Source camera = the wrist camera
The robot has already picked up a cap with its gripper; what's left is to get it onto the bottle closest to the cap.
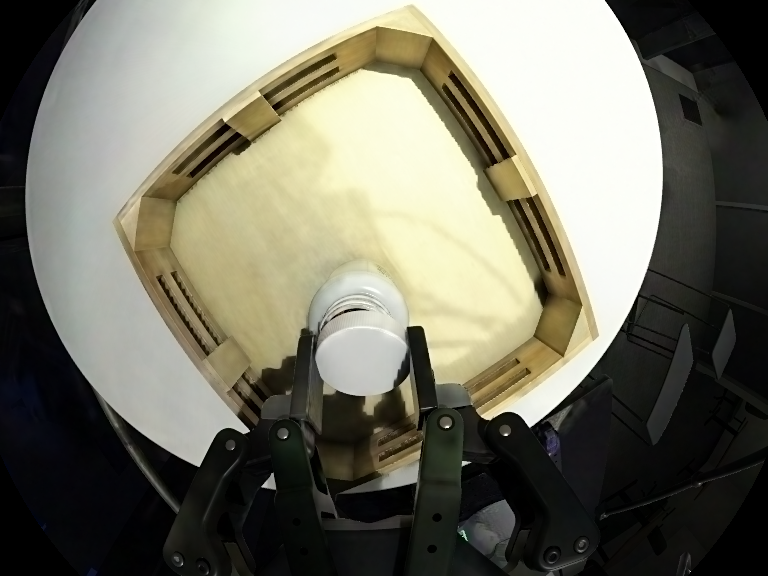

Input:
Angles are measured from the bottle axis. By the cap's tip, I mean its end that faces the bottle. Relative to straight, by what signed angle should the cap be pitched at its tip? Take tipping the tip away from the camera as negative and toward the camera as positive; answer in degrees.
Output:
-18°
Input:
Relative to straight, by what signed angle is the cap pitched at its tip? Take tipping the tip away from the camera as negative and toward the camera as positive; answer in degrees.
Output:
+18°
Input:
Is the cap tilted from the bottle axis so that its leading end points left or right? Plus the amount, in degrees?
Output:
left, 1 deg
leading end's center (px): x=363, y=348
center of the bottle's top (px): x=357, y=341
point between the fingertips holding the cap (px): x=363, y=342
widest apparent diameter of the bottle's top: 75 px
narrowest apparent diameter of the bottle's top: 69 px
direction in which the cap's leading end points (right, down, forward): [-0.05, -0.50, 0.87]
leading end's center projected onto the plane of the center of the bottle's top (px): x=363, y=341
